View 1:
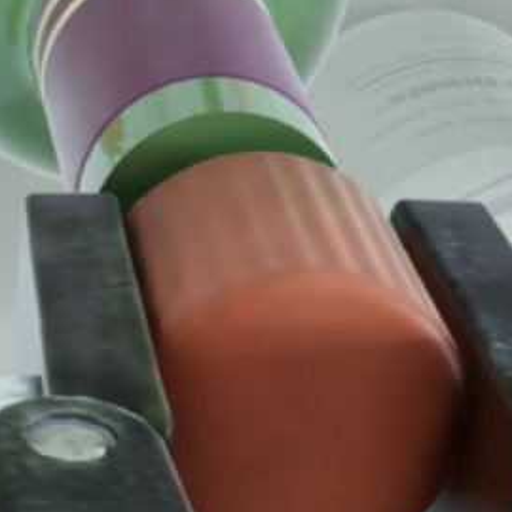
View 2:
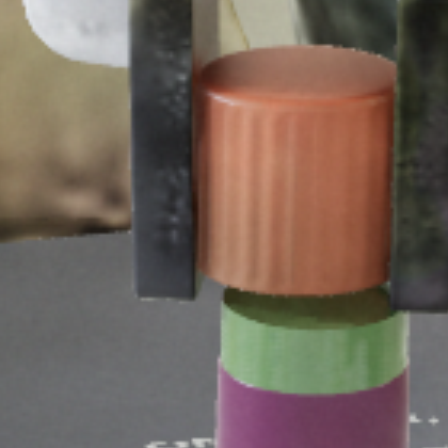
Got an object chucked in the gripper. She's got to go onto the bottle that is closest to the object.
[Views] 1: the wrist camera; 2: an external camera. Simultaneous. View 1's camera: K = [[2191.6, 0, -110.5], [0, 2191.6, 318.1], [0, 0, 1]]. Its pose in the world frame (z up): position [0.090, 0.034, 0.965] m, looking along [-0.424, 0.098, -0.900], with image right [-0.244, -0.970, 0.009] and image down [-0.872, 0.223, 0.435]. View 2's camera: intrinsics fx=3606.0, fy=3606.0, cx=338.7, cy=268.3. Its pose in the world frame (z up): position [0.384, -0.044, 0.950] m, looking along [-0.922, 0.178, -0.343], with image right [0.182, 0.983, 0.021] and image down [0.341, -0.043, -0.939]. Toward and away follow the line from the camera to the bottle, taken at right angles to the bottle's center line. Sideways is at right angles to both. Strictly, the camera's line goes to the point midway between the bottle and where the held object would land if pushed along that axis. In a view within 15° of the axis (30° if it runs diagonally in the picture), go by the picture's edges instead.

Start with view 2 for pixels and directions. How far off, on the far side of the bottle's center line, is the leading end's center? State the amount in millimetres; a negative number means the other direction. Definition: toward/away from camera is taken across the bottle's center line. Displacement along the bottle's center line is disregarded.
3.8
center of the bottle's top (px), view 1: [219, 237]
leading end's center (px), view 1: [248, 295]
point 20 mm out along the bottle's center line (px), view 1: [261, 353]
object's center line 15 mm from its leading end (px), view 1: [281, 387]
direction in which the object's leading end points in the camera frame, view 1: [-0.01, -0.44, 0.90]
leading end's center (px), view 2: [300, 260]
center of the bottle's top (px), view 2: [315, 296]
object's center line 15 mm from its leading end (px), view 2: [302, 131]
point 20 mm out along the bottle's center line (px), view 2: [318, 123]
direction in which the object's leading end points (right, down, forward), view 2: [-0.02, 0.94, 0.34]
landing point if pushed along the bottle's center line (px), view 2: [299, 283]
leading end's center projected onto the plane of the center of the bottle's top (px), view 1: [242, 280]
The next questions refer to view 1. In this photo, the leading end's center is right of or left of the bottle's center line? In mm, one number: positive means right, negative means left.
0.5
